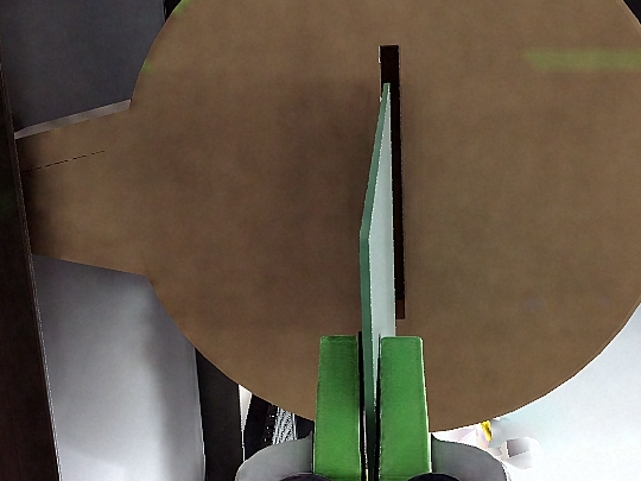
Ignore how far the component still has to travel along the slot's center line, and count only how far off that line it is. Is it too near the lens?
No
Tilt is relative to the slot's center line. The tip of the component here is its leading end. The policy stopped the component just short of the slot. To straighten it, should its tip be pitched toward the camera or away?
Its tip should be pitched away from the camera.
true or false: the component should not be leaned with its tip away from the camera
false
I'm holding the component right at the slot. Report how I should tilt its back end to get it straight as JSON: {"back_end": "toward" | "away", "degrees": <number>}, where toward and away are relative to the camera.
{"back_end": "toward", "degrees": 3}
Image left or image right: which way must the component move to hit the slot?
Image right
